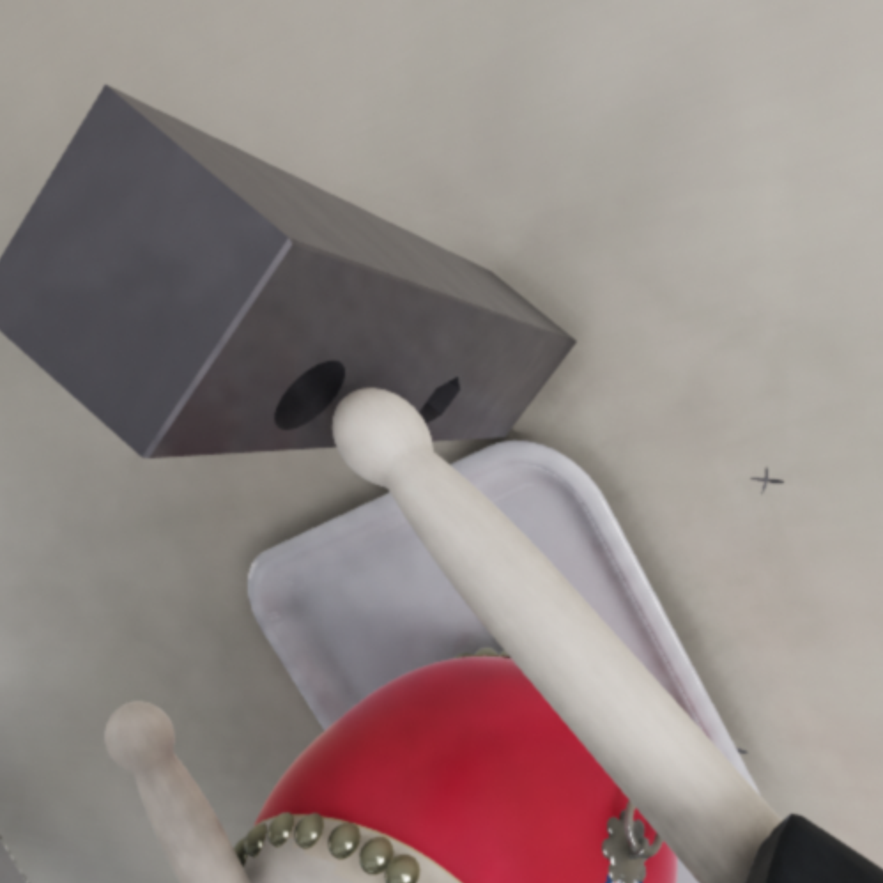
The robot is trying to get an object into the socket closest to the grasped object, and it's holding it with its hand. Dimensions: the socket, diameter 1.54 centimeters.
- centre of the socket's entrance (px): [310, 395]
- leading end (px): [350, 400]
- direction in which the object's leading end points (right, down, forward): [-0.67, -0.68, 0.29]
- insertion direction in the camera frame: [-0.77, -0.63, 0.09]
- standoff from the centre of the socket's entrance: 6 mm
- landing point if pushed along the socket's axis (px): [326, 379]
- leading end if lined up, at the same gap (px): [335, 416]
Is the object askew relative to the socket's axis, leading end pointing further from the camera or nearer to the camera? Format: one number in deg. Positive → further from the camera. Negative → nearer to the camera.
10.7
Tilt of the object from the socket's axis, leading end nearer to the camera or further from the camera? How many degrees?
further, 10.7°
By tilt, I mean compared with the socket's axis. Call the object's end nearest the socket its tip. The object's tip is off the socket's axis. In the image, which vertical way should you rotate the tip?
Down
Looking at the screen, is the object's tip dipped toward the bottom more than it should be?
No
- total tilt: 13.0°
